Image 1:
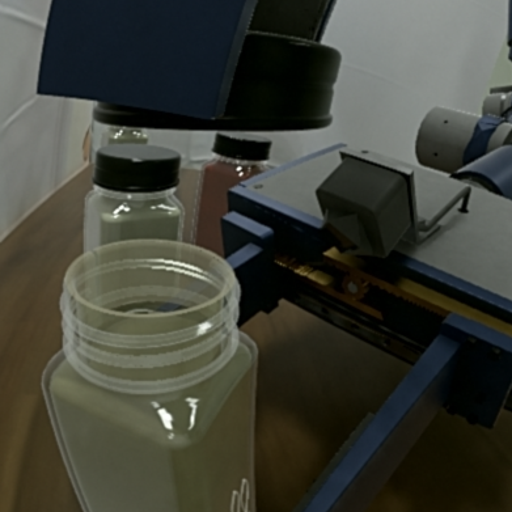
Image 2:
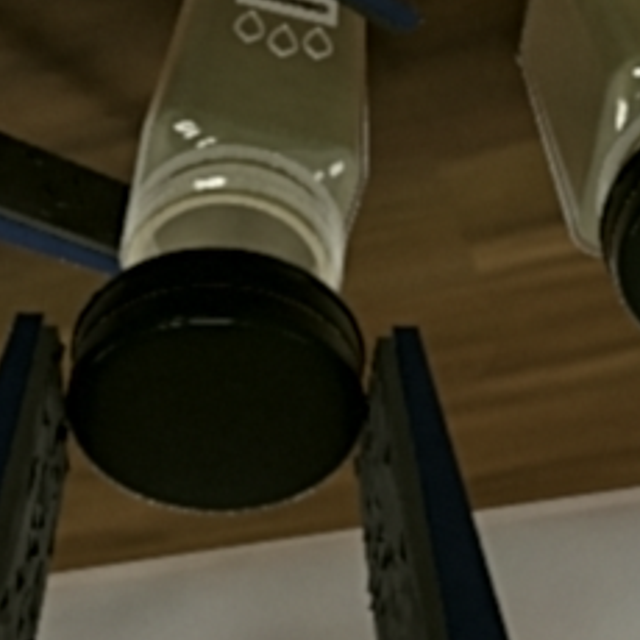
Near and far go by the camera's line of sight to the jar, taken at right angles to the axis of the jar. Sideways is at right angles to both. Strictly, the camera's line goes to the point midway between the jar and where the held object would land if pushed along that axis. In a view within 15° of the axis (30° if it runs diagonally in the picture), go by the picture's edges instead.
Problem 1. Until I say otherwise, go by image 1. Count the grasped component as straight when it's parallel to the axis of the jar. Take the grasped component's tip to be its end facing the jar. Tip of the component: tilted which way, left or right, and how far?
6° to the right

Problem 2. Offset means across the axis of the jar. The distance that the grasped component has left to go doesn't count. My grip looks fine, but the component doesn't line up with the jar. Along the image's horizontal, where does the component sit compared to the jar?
To the right of it.

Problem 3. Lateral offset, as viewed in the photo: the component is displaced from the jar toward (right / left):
Right
